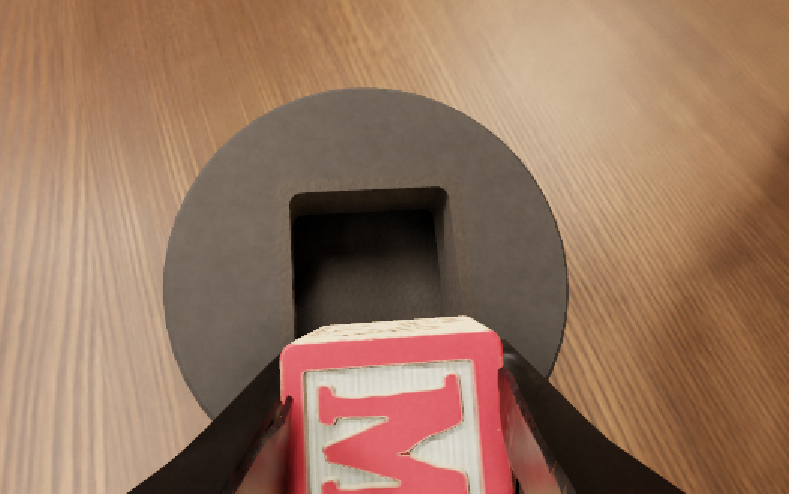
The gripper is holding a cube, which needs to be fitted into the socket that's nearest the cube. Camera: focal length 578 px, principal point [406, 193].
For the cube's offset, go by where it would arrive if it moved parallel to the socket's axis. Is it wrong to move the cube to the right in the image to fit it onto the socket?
Yes
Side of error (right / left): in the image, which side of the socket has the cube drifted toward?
Right
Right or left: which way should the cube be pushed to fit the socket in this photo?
It should be pushed to the left.
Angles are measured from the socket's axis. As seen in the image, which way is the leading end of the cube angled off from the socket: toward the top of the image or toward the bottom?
top
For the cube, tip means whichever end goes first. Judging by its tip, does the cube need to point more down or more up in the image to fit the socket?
down
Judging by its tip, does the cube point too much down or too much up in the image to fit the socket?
up
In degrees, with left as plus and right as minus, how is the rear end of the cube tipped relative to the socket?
+9°
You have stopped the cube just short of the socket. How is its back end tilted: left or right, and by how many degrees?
Left, 9°
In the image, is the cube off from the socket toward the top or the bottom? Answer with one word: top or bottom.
bottom
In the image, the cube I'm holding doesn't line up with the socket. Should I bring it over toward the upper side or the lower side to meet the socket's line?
upper
